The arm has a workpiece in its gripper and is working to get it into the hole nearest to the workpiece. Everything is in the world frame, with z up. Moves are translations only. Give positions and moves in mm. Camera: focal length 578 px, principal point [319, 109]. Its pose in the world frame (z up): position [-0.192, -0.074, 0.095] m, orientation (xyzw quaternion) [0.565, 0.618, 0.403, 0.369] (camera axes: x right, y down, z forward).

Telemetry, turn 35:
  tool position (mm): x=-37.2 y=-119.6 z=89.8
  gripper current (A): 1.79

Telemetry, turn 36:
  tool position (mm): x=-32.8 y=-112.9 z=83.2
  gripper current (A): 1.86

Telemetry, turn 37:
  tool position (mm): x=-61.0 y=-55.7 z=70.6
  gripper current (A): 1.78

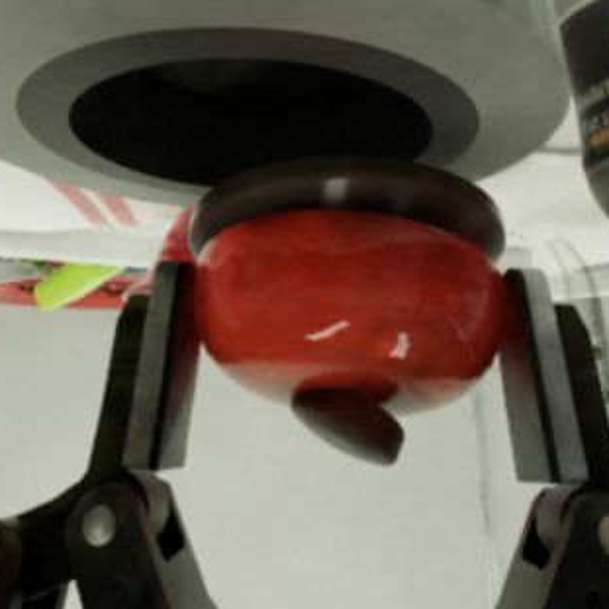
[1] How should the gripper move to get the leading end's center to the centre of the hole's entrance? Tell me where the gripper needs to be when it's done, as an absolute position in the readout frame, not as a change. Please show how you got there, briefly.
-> Now at x=-61.0 y=-55.7 z=70.6
Move by x=-18.9 y=-21.4 z=-15.8
x: -61.0 - 18.9 = -79.9
y: -55.7 - 21.4 = -77.1
z: 70.6 - 15.8 = 54.8
Answer: x=-79.9 y=-77.1 z=54.8
